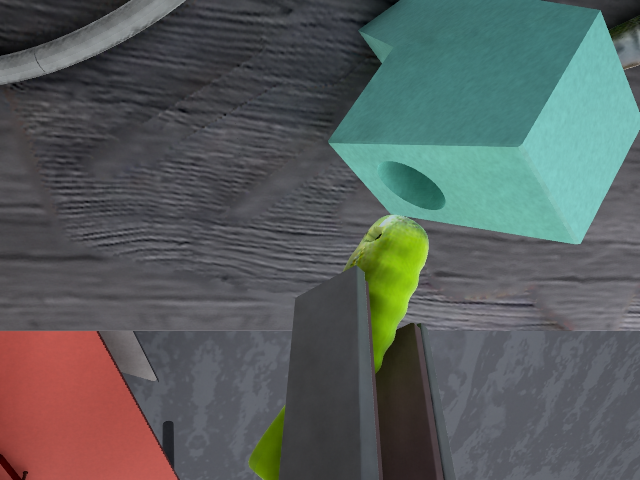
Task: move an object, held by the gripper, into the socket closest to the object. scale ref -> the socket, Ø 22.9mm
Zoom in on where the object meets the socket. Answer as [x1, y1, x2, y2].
[360, 130, 550, 320]
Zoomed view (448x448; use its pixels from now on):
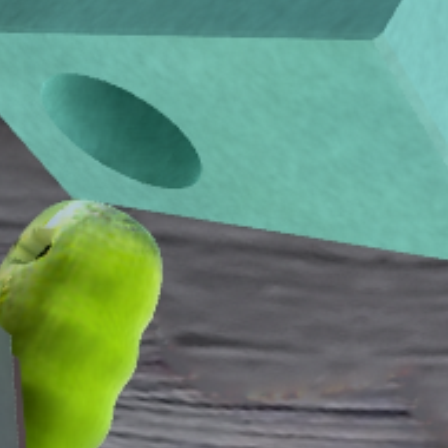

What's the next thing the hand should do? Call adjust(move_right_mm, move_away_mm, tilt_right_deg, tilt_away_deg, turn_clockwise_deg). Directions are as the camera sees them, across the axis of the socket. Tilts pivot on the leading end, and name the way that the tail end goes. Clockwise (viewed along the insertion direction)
adjust(-5.0, 3.4, -5, -1, 0)
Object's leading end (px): [113, 219]
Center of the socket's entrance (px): [119, 132]
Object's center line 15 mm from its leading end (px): [59, 326]
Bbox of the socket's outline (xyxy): [40, 73, 201, 188]
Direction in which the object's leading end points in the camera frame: [0.46, -0.85, 0.25]
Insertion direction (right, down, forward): [0.54, -0.81, 0.25]
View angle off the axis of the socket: 66 degrees
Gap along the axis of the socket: 11.6 mm
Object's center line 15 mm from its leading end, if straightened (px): [50, 320]
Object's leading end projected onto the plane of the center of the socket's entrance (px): [159, 144]
